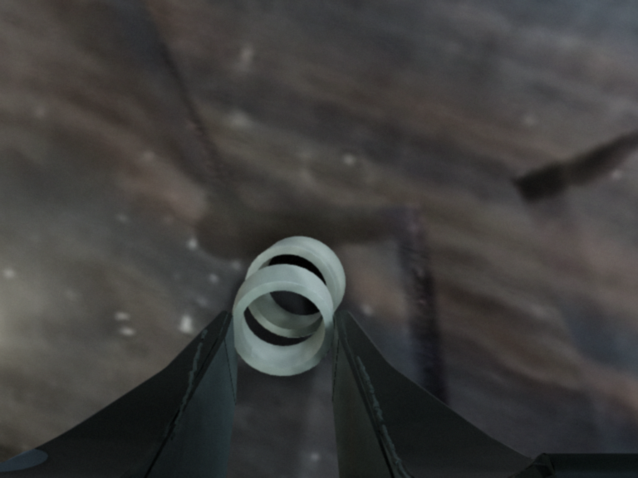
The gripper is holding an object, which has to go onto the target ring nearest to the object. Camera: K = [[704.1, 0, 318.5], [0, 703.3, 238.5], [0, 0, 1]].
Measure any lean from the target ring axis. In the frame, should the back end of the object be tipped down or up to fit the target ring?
up
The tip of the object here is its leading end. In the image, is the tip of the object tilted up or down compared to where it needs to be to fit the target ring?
up
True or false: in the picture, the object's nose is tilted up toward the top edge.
True
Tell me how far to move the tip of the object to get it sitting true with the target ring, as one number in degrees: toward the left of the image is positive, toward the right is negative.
-14°
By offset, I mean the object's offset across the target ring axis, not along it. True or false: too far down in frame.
True
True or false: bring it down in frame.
False
